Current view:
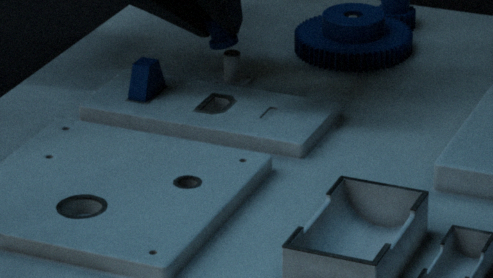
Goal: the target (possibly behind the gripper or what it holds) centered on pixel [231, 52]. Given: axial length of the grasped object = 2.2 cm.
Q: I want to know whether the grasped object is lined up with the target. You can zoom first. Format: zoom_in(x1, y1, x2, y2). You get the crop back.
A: zoom_in(180, 0, 280, 100)
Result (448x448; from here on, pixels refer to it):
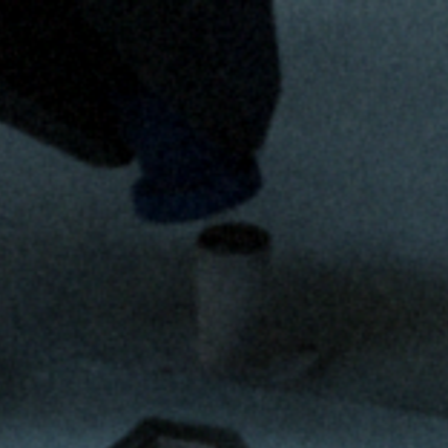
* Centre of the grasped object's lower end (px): x=200, y=201
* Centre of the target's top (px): x=233, y=236
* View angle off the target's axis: 68°
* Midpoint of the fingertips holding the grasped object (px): x=181, y=139
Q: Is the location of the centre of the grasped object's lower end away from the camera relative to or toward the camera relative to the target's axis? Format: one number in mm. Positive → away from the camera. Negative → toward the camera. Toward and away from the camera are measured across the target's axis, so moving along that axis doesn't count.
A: 1.4
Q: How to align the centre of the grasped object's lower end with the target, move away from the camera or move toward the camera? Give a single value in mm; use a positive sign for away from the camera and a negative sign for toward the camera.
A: -1.4
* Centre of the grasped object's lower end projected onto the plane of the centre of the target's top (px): x=201, y=232
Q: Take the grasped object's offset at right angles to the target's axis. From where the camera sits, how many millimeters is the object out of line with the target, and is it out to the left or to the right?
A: 3.7 mm, to the left
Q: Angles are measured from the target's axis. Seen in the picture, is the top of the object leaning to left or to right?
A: left
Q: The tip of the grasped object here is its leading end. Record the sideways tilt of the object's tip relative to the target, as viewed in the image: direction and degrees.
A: Right, 13°
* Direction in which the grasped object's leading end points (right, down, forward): [0.24, 0.92, 0.32]
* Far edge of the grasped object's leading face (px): x=201, y=183
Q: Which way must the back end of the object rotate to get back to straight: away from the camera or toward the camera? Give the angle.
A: Toward the camera, 6°
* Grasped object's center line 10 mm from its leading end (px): x=179, y=117
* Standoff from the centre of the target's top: 3.7 mm
